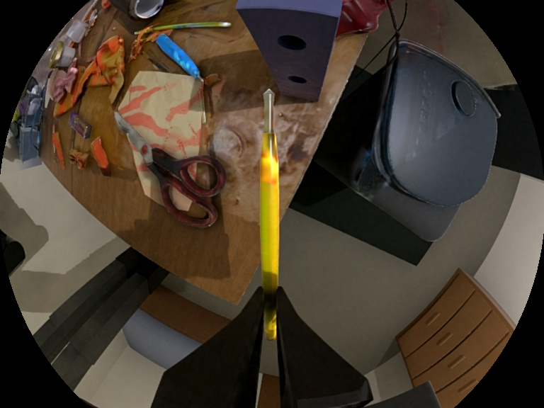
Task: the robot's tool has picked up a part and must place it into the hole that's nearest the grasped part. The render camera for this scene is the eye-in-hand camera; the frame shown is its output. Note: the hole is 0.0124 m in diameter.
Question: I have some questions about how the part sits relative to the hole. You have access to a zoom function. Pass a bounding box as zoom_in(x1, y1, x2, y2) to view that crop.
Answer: zoom_in(200, 10, 340, 150)
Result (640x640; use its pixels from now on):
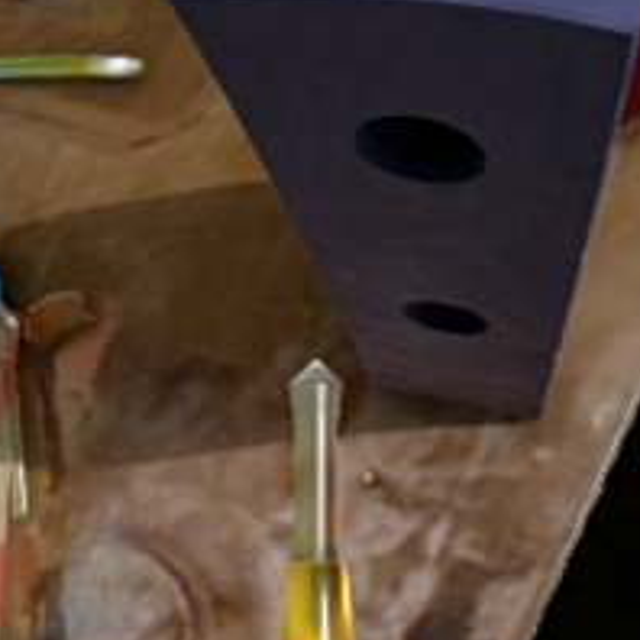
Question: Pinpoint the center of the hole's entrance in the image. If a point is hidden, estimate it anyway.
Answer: (419, 151)
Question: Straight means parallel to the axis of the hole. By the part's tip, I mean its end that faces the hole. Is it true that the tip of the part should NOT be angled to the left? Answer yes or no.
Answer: yes
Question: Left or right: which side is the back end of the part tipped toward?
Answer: Right
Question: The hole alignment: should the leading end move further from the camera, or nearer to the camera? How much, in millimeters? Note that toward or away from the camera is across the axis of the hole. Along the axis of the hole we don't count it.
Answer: nearer, 0.6 mm
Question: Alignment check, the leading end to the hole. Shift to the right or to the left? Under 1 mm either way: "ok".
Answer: right
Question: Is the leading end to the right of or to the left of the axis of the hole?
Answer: left
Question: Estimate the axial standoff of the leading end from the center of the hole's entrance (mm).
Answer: 23.1 mm
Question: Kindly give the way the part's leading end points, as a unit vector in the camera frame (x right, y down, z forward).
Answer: [0.00, -0.94, -0.34]
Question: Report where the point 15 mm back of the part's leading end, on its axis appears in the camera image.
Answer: (316, 524)
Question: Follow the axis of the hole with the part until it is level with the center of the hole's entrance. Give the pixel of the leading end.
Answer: (370, 144)
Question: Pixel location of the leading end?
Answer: (315, 359)
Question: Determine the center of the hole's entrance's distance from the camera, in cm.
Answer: 8.7 cm
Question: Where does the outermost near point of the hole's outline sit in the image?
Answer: (429, 119)
